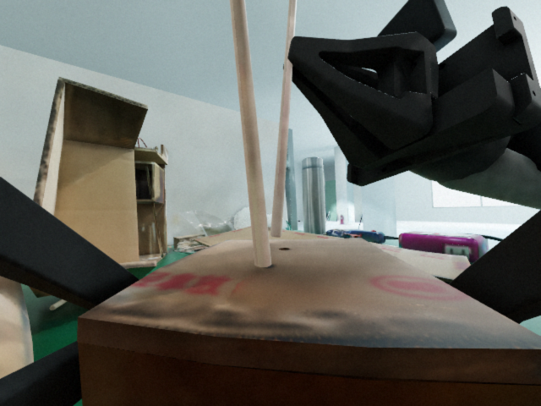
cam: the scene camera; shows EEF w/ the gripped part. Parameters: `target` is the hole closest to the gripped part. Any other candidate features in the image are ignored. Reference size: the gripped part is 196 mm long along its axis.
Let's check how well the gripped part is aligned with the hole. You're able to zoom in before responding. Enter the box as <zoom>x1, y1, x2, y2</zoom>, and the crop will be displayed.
<zoom>200, 170, 320, 290</zoom>
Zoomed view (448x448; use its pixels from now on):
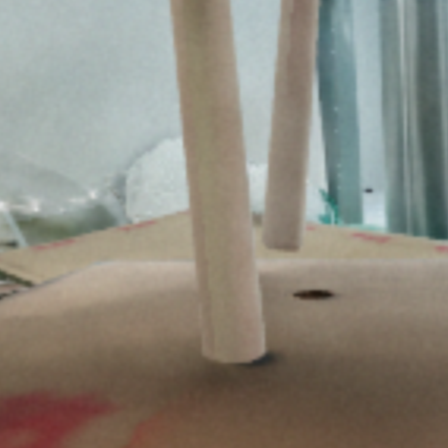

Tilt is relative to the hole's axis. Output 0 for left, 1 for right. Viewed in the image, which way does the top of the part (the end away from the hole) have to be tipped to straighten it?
0

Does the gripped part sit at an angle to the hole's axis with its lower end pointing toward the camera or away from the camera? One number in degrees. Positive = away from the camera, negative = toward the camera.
-12

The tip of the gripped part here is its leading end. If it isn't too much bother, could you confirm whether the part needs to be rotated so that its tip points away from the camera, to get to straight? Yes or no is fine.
Yes

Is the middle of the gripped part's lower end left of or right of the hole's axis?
left

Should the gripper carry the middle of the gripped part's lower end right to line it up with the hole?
yes

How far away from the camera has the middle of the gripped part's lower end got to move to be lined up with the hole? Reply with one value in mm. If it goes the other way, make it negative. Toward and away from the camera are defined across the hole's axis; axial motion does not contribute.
-1.6
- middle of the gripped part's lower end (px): (282,250)
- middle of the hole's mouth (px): (313,294)
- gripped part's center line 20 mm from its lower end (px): (294,78)
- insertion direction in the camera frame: [0.03, 1.00, -0.03]
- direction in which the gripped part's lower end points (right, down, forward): [-0.08, 0.97, -0.24]
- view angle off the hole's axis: 78 deg

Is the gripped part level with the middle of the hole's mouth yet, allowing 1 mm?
no
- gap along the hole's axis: 4.7 mm
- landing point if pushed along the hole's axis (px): (283,292)
